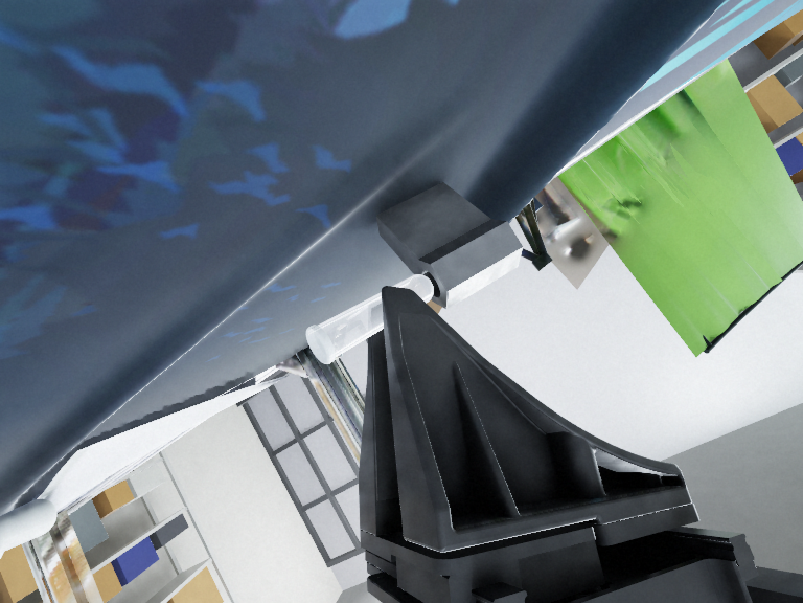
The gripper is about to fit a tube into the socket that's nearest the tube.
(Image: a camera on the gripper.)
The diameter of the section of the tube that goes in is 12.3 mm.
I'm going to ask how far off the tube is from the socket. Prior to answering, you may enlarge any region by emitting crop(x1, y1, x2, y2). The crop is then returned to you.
crop(330, 230, 450, 350)
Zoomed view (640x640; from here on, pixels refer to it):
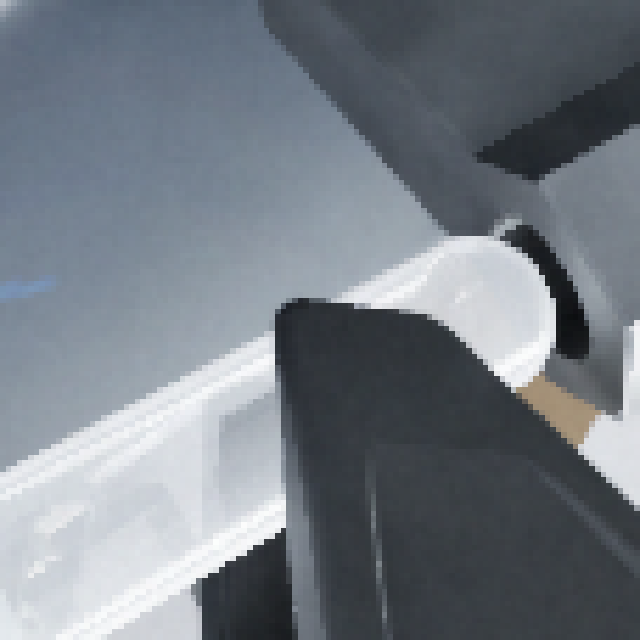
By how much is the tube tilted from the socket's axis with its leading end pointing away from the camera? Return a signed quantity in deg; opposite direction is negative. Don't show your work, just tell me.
+19
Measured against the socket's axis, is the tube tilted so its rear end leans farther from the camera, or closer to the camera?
Closer
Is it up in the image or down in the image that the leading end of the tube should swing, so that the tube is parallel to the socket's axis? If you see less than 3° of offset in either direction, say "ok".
ok
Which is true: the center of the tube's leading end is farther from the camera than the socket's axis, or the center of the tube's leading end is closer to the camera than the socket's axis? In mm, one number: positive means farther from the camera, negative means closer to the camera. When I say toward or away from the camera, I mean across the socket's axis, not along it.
-0.2
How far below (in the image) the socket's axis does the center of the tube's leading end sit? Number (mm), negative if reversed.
-0.5
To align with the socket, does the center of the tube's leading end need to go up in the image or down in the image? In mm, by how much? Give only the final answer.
0.5 mm down
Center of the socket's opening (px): (540, 287)
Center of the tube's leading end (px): (524, 289)
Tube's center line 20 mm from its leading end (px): (333, 396)
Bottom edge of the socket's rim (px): (582, 360)
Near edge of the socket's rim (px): (567, 272)
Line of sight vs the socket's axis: 70°
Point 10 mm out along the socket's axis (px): (433, 349)
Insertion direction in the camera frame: [0.84, -0.48, 0.25]
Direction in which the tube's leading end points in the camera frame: [0.72, -0.41, 0.56]
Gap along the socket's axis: 1.3 mm
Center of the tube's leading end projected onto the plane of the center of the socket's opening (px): (538, 281)
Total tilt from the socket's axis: 19°
